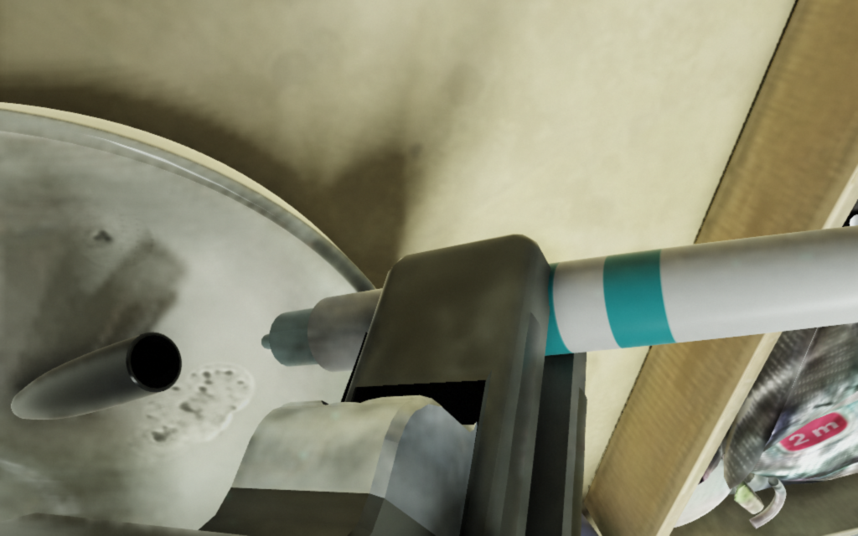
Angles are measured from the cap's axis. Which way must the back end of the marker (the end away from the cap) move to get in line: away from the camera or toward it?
Away from the camera

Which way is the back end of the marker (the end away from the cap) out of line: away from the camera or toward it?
Toward it

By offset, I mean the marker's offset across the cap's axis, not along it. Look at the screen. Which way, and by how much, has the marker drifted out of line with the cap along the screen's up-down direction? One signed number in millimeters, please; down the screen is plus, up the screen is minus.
+2.9 mm

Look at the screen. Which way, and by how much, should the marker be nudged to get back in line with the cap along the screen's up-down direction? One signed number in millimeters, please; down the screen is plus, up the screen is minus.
-2.9 mm

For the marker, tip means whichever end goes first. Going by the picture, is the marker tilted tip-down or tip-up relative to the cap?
tip-up

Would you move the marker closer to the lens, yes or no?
Yes

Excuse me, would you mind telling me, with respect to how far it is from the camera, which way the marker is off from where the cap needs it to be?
Too far from the camera
